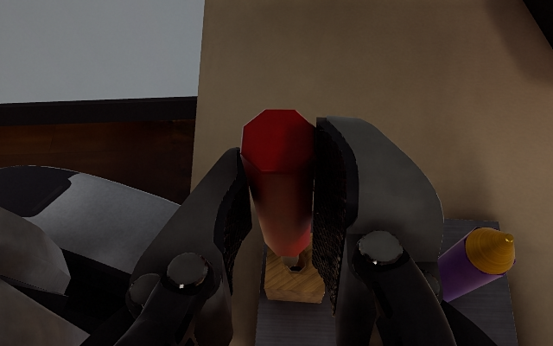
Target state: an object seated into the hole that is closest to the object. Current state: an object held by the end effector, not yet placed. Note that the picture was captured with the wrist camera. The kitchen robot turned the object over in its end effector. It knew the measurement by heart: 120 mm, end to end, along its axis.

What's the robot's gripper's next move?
Move the object 3 mm to the right. Then push it straight in.
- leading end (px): (290, 258)
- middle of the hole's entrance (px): (295, 260)
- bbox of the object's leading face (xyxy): [281, 250, 298, 267]
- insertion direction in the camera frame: [0.04, 0.43, 0.90]
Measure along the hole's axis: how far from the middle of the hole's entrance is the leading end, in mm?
Unclear when looking along the axis: roughly 0 to 9 mm. A look from the side would settle it.
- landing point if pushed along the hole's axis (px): (290, 261)
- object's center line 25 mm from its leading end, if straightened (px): (289, 244)
